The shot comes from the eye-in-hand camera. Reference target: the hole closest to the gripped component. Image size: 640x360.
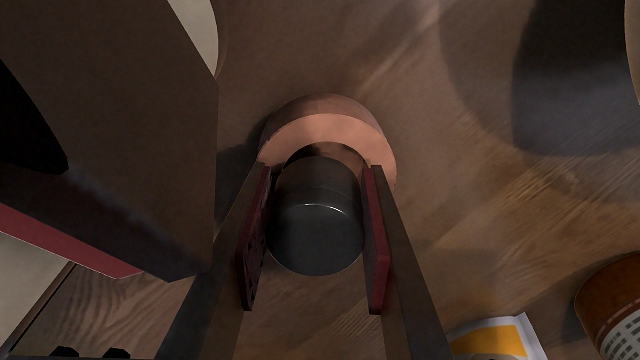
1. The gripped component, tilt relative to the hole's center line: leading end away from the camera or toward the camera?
away
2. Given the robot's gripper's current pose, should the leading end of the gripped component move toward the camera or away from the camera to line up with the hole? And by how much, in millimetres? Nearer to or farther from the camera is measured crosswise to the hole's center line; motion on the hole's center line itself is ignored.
toward, 2.0 mm
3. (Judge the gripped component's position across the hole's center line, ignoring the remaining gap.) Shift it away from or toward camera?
Toward
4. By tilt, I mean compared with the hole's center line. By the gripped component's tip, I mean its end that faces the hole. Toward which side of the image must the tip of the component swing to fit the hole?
Left
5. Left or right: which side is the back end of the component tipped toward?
Left
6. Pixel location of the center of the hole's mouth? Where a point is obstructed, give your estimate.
(325,182)
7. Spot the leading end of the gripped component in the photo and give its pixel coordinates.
(317,193)
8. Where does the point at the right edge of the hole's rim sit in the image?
(370,177)
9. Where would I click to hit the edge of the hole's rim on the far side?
(328,217)
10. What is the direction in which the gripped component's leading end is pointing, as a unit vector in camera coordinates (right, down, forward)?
[0.03, -0.52, 0.86]
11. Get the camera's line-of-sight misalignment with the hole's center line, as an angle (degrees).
33°
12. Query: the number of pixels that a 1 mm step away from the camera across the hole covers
2.2
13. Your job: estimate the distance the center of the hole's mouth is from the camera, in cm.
12.5 cm
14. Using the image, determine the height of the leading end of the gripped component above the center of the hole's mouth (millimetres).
4.2 mm
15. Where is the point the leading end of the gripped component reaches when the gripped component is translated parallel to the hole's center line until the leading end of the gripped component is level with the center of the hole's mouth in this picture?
(317,187)
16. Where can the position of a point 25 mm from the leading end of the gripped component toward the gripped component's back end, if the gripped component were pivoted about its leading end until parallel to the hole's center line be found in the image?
(321,240)
